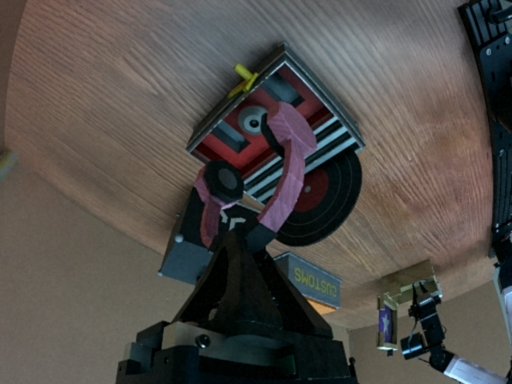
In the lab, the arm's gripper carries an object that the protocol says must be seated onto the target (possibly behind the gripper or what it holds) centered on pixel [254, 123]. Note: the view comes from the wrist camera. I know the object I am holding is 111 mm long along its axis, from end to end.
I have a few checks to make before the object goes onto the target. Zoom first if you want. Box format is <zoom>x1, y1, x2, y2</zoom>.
<zoom>200, 60, 360, 220</zoom>
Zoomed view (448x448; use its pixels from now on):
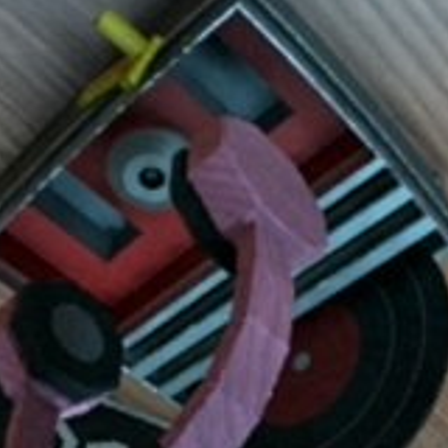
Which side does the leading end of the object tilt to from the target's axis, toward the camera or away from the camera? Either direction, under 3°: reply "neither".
neither
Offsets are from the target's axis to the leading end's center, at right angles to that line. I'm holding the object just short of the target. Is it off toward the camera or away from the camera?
It's off toward the camera.
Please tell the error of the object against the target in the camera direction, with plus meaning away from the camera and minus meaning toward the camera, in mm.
-4.2 mm
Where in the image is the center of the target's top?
(151, 178)
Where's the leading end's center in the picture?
(149, 239)
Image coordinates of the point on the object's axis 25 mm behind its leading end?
(142, 288)
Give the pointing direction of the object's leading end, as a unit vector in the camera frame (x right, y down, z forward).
[0.08, -0.73, 0.68]
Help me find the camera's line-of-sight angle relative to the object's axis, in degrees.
37
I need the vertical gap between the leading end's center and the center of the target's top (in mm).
46.3
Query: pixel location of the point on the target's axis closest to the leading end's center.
(142, 249)
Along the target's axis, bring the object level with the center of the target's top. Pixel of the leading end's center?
(158, 170)
